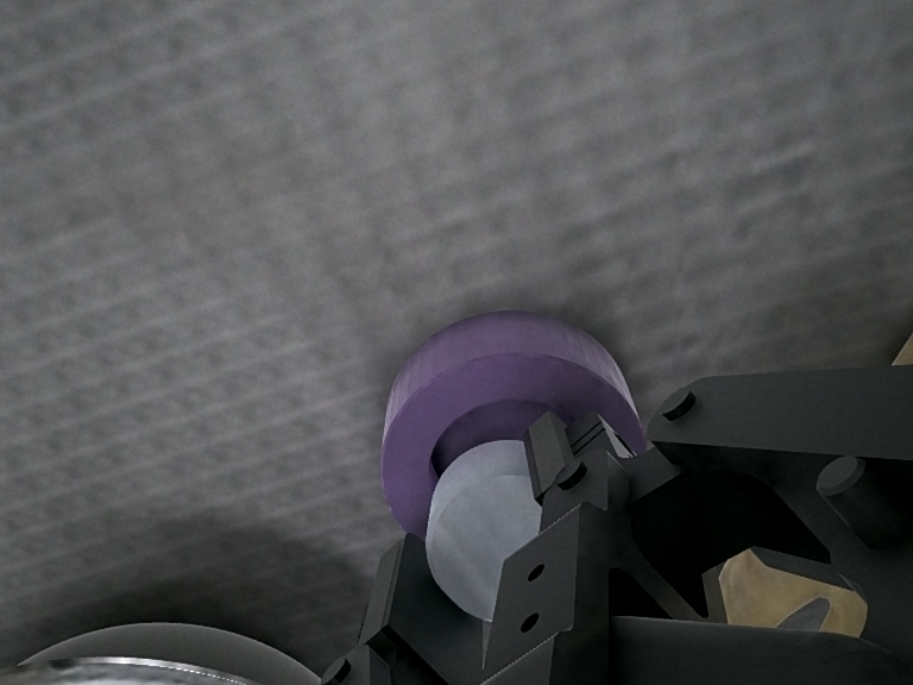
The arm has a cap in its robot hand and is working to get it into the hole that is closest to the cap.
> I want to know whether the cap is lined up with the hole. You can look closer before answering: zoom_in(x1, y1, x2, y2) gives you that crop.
zoom_in(360, 330, 680, 650)
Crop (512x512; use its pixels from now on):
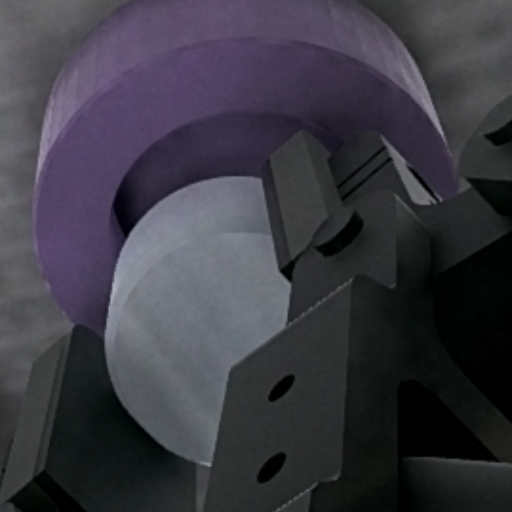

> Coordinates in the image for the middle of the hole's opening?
(246, 230)

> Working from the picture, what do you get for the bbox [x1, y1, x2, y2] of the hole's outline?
[109, 111, 384, 339]

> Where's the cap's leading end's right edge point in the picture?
(362, 284)

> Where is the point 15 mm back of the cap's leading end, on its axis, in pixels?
(240, 345)

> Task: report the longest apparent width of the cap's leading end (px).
250 px

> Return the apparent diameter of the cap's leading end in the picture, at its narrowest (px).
232 px

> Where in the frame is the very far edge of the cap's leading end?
(248, 409)

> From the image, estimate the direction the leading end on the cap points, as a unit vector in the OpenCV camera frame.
[0.04, -0.20, 0.98]

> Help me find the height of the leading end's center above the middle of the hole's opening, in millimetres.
5 mm

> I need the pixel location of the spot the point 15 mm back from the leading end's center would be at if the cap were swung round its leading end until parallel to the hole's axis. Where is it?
(244, 373)

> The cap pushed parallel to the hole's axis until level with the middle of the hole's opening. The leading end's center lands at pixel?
(235, 270)

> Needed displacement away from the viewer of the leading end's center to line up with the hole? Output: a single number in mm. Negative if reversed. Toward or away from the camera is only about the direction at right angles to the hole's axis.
-6

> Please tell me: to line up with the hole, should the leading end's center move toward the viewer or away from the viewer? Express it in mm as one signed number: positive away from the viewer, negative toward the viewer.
-6

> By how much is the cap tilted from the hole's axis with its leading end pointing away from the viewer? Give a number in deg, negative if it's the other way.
14

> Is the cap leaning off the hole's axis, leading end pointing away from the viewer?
yes
